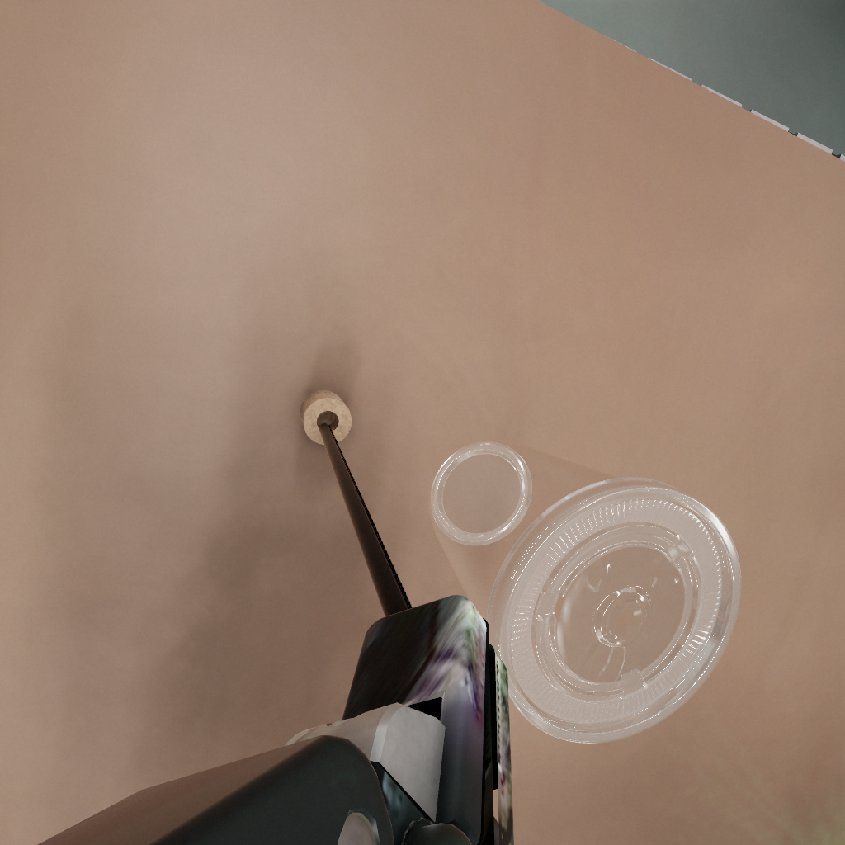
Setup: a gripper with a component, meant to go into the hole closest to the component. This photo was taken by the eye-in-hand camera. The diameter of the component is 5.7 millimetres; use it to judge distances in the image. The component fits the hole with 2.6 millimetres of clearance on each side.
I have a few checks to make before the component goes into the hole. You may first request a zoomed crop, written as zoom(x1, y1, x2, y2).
zoom(280, 380, 380, 480)
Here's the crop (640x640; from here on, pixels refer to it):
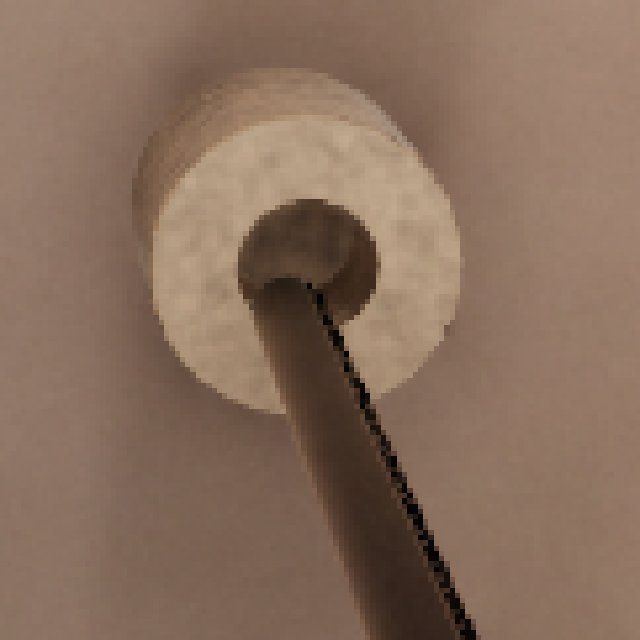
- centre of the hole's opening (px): [308, 267]
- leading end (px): [289, 311]
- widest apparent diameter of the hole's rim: 143 px
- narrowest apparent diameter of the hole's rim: 136 px
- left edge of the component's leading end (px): [251, 313]
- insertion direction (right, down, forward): [-0.27, -0.20, 0.94]
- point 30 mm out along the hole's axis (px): [351, 350]
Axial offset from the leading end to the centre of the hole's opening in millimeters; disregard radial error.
Can't tell exactly from nearly end-on: probably 0 to 6 mm. A side view would settle it.
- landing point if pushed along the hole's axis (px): [287, 308]
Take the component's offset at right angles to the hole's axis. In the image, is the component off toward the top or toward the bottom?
Bottom
